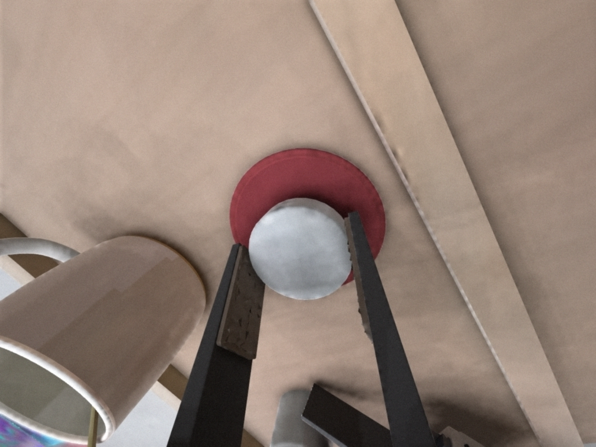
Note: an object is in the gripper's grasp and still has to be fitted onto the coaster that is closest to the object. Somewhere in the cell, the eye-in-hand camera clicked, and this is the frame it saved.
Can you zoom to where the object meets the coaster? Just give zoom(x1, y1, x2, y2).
zoom(180, 60, 470, 350)
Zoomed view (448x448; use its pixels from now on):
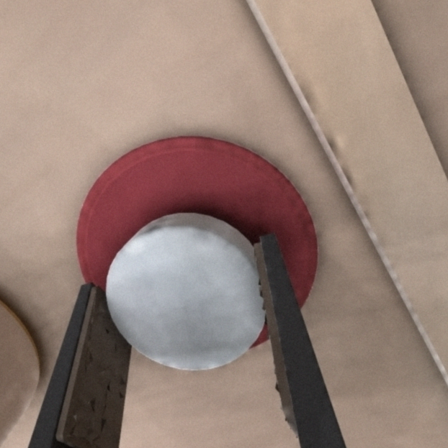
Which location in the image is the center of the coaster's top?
[190, 262]
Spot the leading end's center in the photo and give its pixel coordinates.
[191, 282]
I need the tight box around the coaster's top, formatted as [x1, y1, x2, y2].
[76, 135, 317, 357]
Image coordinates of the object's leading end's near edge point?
[211, 215]
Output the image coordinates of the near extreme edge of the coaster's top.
[226, 140]
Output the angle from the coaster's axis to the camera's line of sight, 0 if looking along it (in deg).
28 degrees
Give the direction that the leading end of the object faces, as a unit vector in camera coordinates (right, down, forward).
[0.19, -0.36, 0.91]
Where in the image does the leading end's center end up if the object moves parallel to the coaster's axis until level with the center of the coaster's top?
[195, 267]
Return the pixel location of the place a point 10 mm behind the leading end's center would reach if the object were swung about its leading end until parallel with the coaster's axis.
[186, 298]
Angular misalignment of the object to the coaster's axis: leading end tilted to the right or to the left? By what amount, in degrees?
right, 2 degrees
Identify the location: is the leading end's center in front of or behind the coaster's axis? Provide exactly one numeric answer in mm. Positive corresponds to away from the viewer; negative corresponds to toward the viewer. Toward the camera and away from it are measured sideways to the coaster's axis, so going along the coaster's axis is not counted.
1.3
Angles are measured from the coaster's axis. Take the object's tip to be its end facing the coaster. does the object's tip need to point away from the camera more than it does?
no
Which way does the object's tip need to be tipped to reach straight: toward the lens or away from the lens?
Toward the lens, by 3°.
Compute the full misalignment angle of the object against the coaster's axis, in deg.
4 degrees
